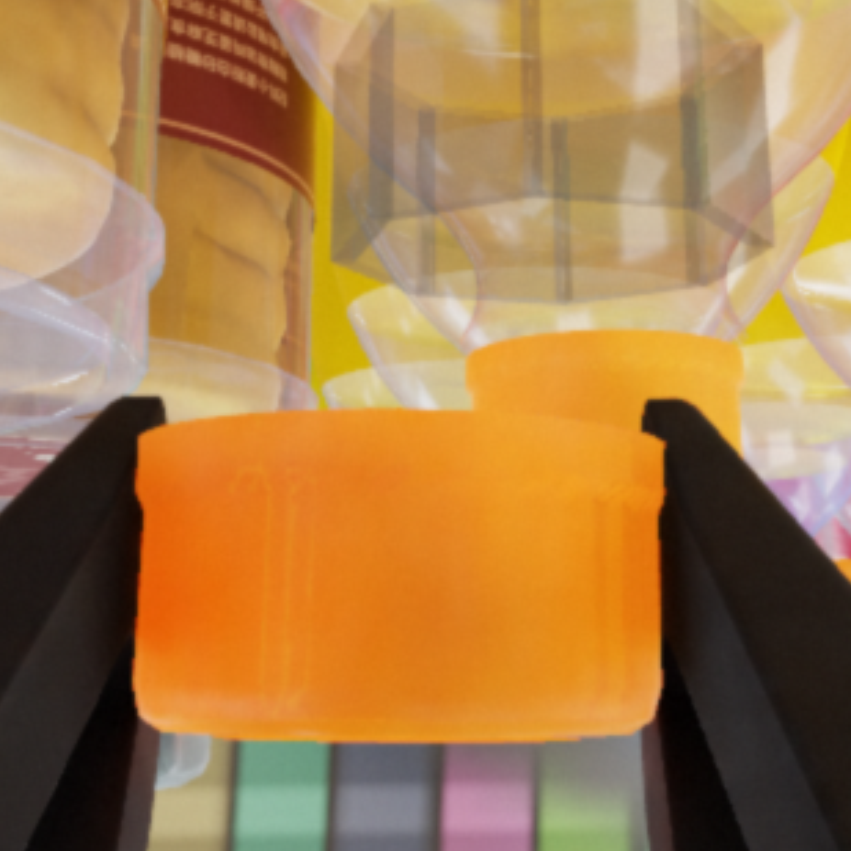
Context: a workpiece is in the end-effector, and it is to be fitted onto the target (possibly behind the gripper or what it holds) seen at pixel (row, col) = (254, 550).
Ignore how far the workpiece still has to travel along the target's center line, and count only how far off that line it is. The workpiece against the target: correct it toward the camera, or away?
toward the camera
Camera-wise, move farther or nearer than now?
Nearer
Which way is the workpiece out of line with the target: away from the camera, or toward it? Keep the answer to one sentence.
It is out of line away from the camera.
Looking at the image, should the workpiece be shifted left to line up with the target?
No
